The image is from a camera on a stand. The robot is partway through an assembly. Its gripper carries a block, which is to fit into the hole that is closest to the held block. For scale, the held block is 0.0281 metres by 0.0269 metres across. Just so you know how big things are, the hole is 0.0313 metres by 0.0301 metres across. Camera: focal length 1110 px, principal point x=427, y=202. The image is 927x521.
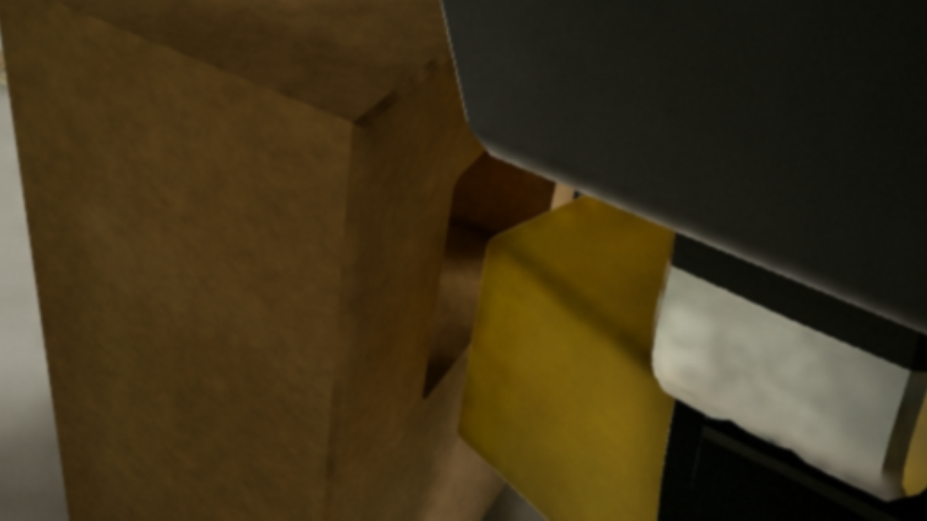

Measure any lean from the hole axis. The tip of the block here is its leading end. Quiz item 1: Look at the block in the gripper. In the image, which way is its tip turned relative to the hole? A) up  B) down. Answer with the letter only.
A
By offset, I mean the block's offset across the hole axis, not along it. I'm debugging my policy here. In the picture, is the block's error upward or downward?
Downward
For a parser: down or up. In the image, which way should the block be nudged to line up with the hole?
up
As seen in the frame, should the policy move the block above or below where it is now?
Above
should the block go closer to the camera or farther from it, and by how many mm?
farther from the camera, 2 mm
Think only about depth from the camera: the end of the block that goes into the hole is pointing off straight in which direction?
Away from the camera
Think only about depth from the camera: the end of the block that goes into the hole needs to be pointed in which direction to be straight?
Toward the camera
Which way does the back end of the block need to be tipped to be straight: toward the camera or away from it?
The back end needs to be tipped away from the camera.
